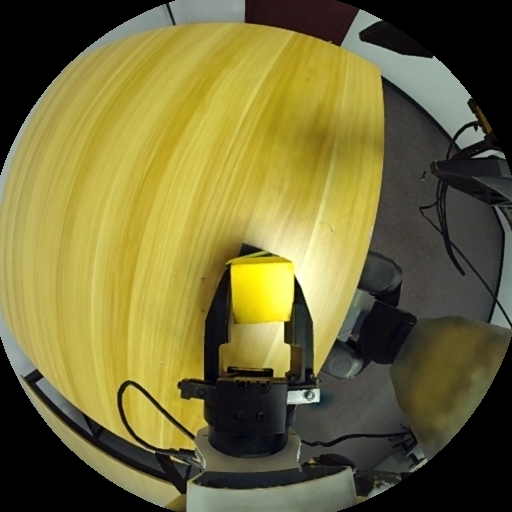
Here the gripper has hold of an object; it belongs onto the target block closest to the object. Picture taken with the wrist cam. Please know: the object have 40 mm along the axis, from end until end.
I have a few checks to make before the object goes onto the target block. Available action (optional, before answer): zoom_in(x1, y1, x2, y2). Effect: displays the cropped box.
zoom_in(200, 220, 310, 330)
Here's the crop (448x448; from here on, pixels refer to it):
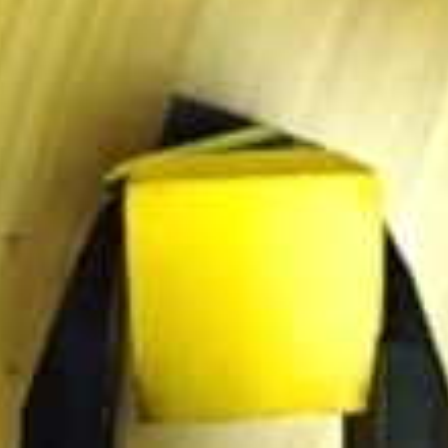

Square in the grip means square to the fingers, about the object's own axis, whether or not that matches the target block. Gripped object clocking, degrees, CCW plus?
+6°

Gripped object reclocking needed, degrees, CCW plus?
-6°

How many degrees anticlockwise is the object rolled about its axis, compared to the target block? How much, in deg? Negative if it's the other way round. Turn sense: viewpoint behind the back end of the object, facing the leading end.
-13

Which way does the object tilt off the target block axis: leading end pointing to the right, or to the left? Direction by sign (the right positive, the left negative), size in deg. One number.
0

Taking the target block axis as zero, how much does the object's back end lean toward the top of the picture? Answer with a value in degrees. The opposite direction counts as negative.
-1
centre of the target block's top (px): (220, 251)
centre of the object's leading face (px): (241, 248)
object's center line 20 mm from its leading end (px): (248, 272)
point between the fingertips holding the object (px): (257, 205)
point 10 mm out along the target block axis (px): (222, 261)
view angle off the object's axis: 12 degrees
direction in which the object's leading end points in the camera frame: [-0.04, -0.07, 1.00]

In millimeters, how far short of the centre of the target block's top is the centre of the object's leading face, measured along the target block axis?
Hard to tell from nearly end-on: about 0 to 14 mm. A look from the side would settle it.
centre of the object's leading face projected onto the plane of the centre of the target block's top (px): (241, 248)
